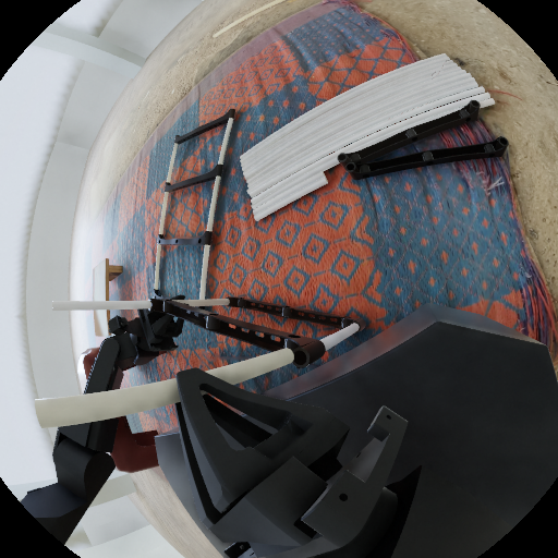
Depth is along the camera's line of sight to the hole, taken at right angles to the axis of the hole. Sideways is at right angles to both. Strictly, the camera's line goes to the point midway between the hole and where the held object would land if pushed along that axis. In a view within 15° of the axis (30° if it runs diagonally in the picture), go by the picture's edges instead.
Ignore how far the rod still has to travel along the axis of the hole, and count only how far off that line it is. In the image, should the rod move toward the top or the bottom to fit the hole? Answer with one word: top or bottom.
bottom
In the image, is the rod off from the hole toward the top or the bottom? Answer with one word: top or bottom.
top
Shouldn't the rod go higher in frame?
No
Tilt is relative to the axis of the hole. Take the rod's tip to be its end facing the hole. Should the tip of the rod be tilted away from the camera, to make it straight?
Yes
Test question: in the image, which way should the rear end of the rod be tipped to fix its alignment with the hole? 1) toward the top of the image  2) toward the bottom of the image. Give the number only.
2
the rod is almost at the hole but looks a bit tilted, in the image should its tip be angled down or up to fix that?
its tip should be angled up.
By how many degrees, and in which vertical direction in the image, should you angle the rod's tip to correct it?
2° up
